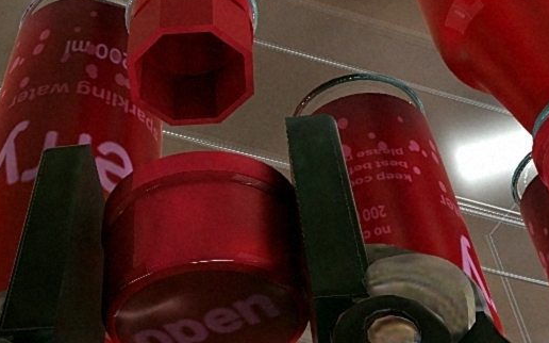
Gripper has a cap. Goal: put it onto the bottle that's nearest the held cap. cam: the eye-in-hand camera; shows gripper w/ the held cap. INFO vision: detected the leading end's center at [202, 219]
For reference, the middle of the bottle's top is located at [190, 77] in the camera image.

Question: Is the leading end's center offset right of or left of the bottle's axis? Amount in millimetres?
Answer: right, 1.8 mm

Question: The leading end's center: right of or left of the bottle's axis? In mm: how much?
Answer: right, 1.8 mm

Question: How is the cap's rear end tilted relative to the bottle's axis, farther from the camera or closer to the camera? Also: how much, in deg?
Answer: farther, 4°
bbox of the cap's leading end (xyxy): [103, 150, 301, 277]
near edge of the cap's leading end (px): [202, 150]
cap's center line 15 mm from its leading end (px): [207, 309]
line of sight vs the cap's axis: 52°
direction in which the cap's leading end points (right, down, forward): [-0.04, -0.64, 0.76]
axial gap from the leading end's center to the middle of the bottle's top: 33.3 mm
